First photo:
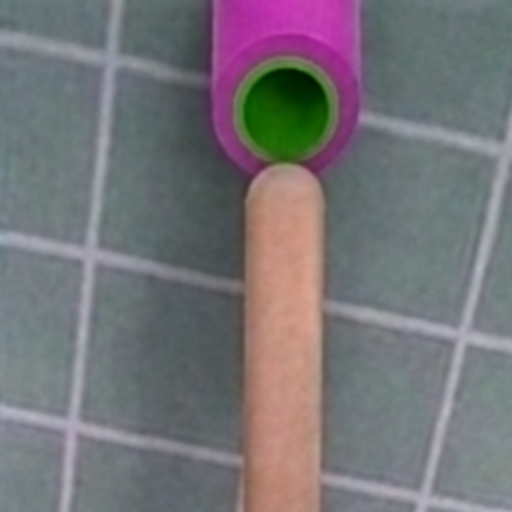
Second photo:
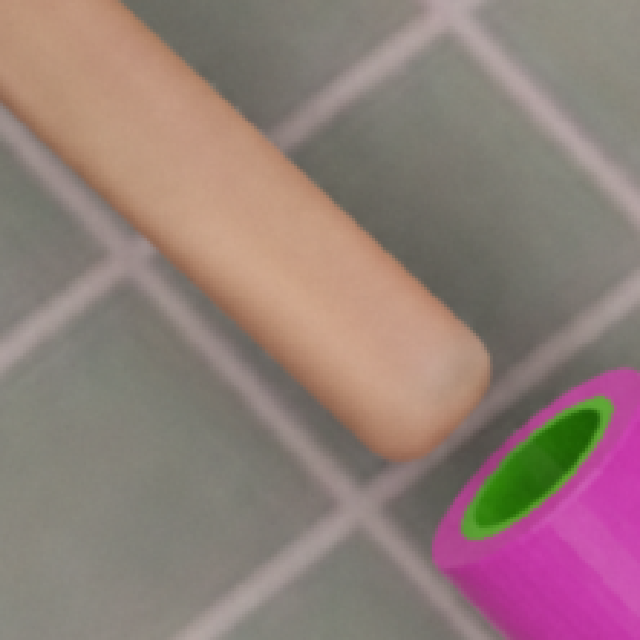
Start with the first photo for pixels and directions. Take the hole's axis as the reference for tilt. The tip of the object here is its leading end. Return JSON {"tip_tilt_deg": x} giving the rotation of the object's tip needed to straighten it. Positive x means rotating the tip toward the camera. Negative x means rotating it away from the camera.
{"tip_tilt_deg": -10.0}
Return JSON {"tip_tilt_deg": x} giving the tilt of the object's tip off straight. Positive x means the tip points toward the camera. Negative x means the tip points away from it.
{"tip_tilt_deg": 10.0}
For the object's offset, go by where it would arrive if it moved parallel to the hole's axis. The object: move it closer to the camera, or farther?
Closer
